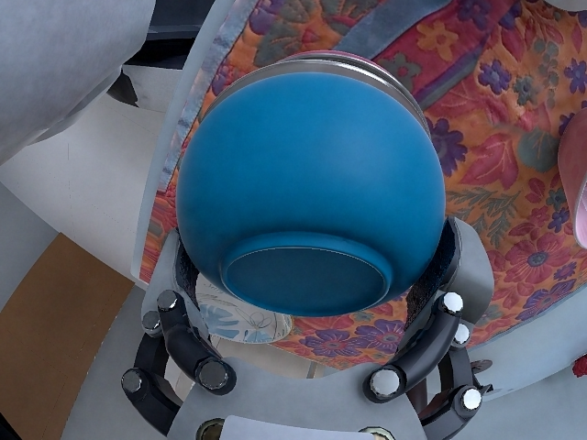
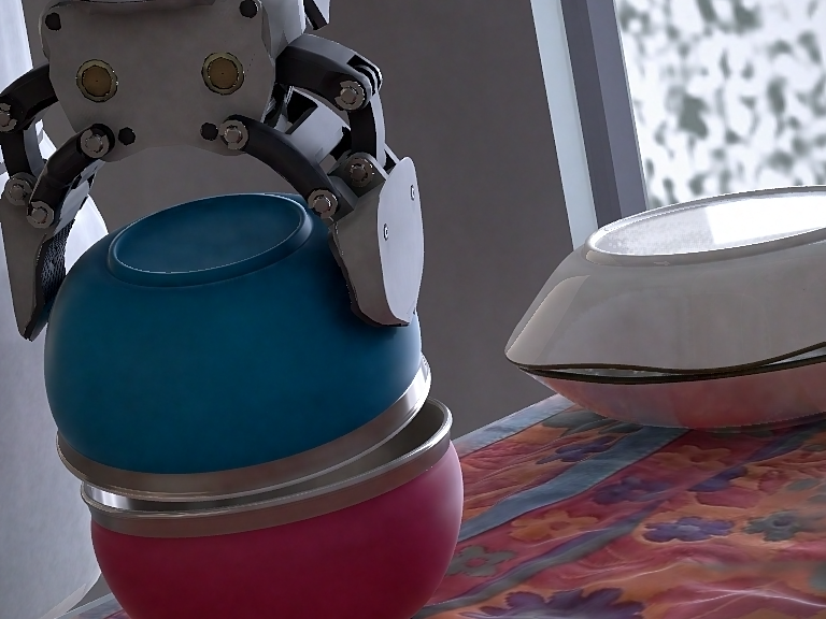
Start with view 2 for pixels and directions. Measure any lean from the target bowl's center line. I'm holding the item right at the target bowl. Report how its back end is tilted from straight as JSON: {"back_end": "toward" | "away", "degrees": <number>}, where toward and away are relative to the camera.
{"back_end": "toward", "degrees": 12}

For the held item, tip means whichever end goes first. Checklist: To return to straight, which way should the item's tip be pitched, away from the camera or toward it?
The tip should be pitched 12° toward the camera.

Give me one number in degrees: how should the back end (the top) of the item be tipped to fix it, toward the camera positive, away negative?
-12°

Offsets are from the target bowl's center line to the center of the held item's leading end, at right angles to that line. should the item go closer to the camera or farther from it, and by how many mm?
closer to the camera, 3 mm

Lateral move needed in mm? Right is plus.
4 mm

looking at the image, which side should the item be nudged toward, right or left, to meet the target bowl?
right

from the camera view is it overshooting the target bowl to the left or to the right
to the left
